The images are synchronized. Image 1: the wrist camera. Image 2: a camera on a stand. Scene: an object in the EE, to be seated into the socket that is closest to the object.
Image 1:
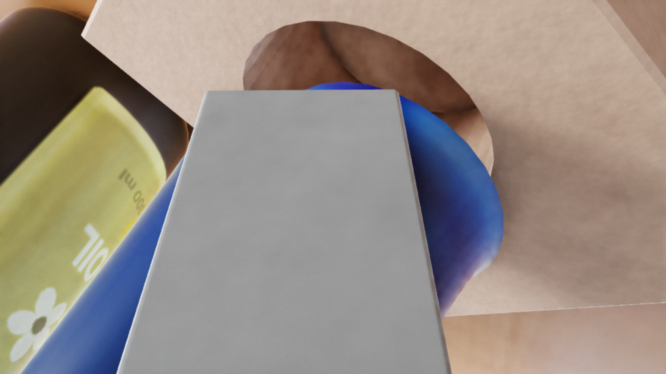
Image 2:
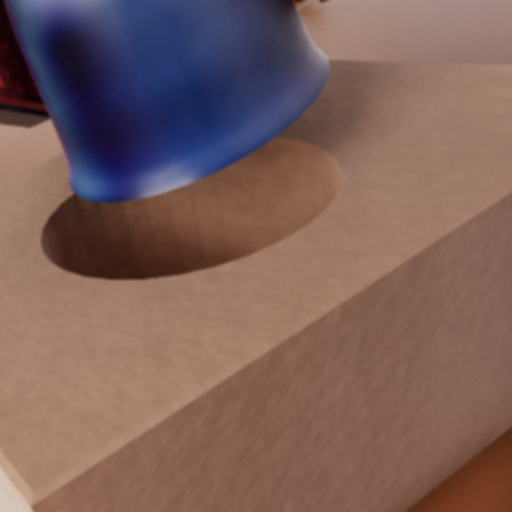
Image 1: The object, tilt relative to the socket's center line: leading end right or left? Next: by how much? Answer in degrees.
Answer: Right, 9°
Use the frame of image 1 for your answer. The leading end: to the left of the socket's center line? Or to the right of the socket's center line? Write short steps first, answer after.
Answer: Leading end at (377, 194), socket at (360, 133)
Gap along the axis ≈ 9.8 mm
Pushed straight in, it lands at (398, 151)
Its miss has a component of 42.3 px right
Scale that way ≈ 5.76 px/mm
Offset = 42.3 / 5.76 = 7.3 mm
Answer: Right
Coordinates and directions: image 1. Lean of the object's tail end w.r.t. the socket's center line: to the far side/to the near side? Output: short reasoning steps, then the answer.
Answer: Leading end at (377, 194)
10 mm back along its center line: (347, 235)
If it were straight, that would be at (353, 243)
The difference has a component of 3.7 px to the near side
At about 2.94 px/mm, that's 3.7 / 2.94 = 1.3 mm
Its tail end leans asin(1.3 / 10) = 7° that way, so its leading end points to the far side
Answer: Near side
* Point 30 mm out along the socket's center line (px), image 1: (281, 277)
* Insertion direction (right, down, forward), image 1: [0.41, -0.75, 0.51]
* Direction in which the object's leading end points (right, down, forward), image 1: [0.51, -0.61, 0.60]
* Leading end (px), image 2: (187, 119)
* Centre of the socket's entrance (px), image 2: (181, 199)
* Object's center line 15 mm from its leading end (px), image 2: (149, 26)
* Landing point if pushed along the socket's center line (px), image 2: (199, 178)
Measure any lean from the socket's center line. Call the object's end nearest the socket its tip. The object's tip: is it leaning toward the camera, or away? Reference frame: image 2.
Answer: away
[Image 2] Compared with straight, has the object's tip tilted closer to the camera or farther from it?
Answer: Farther from the camera.
